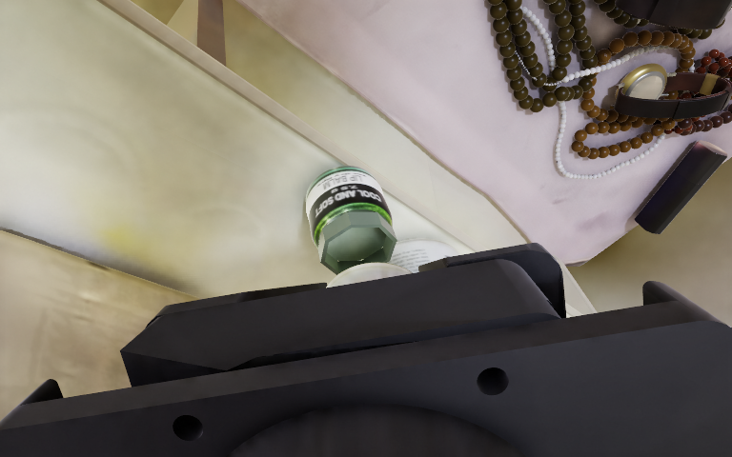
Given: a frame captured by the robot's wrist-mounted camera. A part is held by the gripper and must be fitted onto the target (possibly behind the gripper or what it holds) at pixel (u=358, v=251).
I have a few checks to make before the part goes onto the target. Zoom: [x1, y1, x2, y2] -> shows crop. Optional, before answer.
[260, 190, 430, 360]
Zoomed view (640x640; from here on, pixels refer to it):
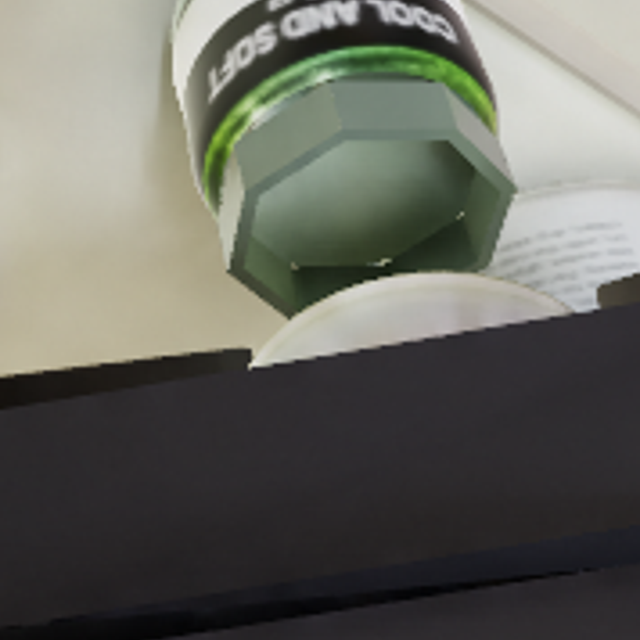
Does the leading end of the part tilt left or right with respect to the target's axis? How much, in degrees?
right, 8 degrees
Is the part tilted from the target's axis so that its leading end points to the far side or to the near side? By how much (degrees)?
far side, 8 degrees
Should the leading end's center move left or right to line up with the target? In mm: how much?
0 mm
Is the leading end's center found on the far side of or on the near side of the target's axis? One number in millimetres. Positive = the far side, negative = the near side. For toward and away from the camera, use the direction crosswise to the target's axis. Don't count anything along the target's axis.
0
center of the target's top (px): (372, 229)
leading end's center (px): (429, 414)
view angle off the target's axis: 49 degrees
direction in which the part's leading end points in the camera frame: [-0.06, -0.62, 0.78]
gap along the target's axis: 22 mm
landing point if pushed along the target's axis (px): (375, 227)
